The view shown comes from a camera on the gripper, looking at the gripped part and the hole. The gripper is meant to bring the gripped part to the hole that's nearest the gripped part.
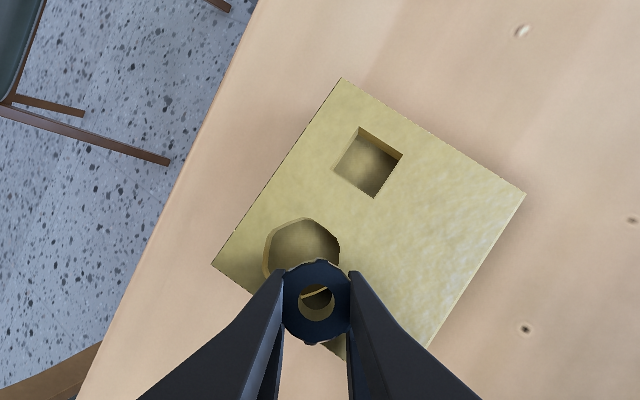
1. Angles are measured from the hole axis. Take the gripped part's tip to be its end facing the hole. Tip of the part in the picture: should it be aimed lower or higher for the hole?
lower
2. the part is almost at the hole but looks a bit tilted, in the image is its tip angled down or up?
its tip is angled up.
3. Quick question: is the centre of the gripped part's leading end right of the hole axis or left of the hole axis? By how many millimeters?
5 mm right
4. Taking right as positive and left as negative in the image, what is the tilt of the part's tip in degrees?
-3.7°
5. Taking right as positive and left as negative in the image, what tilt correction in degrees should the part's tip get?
3.7°
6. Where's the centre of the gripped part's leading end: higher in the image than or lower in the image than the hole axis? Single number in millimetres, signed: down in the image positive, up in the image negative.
10
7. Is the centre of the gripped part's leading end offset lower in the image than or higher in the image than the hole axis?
Lower
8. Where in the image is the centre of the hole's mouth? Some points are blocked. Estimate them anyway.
(300, 257)
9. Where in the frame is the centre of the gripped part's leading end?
(316, 293)
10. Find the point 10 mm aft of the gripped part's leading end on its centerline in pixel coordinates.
(316, 298)
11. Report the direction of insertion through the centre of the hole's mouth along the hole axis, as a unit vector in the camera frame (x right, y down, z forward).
[0.06, 0.12, 0.99]
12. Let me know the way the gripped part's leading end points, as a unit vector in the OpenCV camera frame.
[-0.01, 0.08, 1.00]
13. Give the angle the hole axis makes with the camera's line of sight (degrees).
6.1
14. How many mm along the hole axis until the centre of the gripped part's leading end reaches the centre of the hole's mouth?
Unclear from nearly end-on: roughly 0 to 6 mm. A look from the side would help.
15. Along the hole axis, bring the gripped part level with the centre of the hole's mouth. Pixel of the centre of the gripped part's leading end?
(316, 292)
